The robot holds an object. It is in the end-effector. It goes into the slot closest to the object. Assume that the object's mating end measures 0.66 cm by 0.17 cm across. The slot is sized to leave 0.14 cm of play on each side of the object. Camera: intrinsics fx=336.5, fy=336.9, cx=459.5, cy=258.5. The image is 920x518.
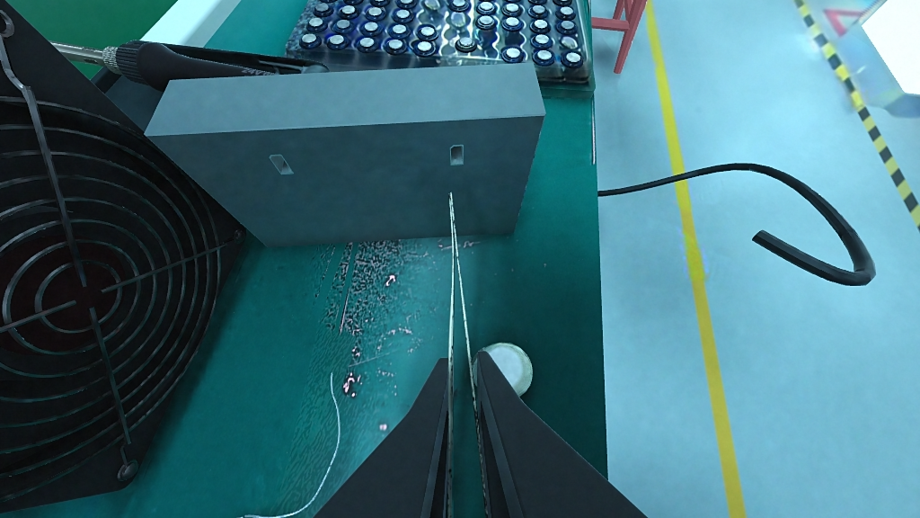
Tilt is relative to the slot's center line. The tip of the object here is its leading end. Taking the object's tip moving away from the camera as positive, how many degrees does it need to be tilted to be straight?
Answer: 16°

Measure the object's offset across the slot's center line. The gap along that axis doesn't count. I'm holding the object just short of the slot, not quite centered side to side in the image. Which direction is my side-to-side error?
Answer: Leftward.

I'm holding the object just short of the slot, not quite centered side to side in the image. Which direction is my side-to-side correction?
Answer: Rightward.
